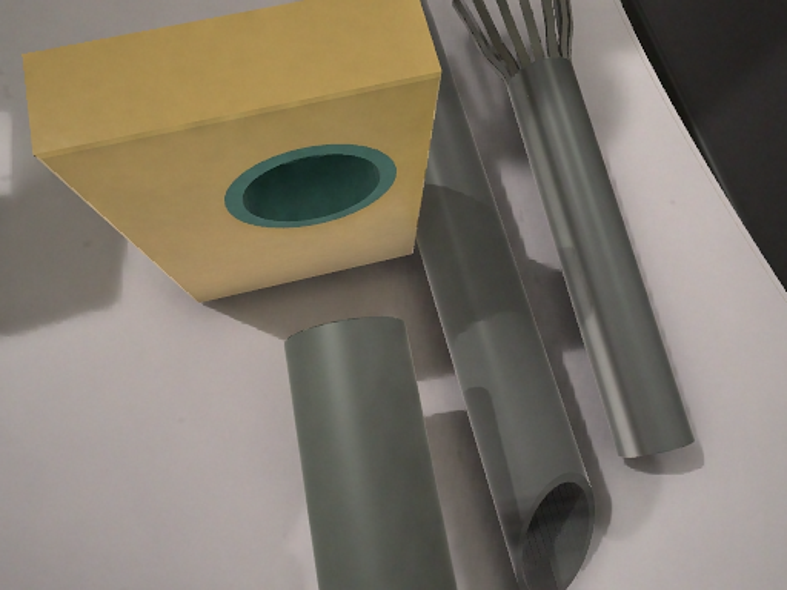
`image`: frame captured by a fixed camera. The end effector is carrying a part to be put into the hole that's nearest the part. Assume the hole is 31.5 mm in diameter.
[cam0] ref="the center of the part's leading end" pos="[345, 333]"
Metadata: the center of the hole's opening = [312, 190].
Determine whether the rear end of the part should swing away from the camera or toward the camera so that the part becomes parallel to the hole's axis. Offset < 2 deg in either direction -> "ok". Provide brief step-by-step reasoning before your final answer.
If it were straight, the part would be seen about 78° from end-on
It's seen about 78° from end-on
Its rear end leans 78 - 78 = 0°
Answer: ok
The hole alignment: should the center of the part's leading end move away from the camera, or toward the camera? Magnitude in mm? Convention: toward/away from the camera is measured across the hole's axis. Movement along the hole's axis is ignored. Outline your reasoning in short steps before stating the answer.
Leading end at [345, 333], hole at [312, 190]
Gap along the axis ≈ 32.4 mm
Pushed straight in, it lands at [315, 204]
Its miss has a component of 13.9 px away from the camera
Scale that way ≈ 1.85 px/mm
Offset = 13.9 / 1.85 = 7.5 mm
Answer: Toward, 7.5 mm
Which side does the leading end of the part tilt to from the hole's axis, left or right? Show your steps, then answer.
Leading end at [345, 333]
50 mm back along its center line: [385, 569]
If it were straight, that would be at [399, 566]
The difference has a component of 14.8 px left
At about 4.92 px/mm, that's 14.8 / 4.92 = 3.0 mm
Its rear end leans asin(3.0 / 50) = 3° that way, so its leading end points right
Answer: Right
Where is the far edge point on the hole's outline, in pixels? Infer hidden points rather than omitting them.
[319, 217]
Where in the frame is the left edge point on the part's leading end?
[284, 344]
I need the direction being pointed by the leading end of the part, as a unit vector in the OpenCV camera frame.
[-0.18, -0.95, 0.26]
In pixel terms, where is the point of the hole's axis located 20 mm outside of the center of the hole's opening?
[331, 272]
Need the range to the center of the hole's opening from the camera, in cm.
14.3 cm
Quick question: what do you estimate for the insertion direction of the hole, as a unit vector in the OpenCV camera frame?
[-0.24, -0.94, 0.25]
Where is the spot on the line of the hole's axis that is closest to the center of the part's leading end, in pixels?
[344, 326]
